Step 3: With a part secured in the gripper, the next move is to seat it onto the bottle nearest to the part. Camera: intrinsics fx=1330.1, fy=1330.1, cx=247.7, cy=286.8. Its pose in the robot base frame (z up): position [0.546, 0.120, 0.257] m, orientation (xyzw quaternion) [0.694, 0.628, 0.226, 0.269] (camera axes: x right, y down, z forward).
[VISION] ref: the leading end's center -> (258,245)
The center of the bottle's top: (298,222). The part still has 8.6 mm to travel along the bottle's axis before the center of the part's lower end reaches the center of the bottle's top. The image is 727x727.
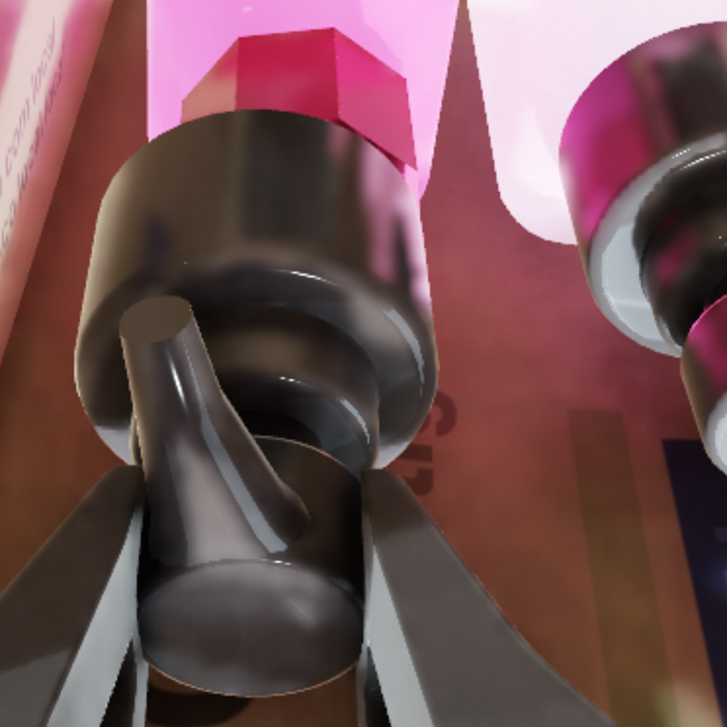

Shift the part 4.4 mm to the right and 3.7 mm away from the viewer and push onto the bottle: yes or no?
Yes. It's already straight, so go ahead.

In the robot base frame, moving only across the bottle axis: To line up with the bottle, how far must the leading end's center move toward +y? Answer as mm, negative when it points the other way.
4.0

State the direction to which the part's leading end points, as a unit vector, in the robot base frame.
[0.00, 0.00, -1.00]

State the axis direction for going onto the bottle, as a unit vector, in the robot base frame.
[0.00, 0.00, -1.00]
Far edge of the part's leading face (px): (259,361)
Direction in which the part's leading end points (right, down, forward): [0.02, -0.66, 0.75]
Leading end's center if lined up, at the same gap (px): (299,271)
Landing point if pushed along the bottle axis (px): (260,196)
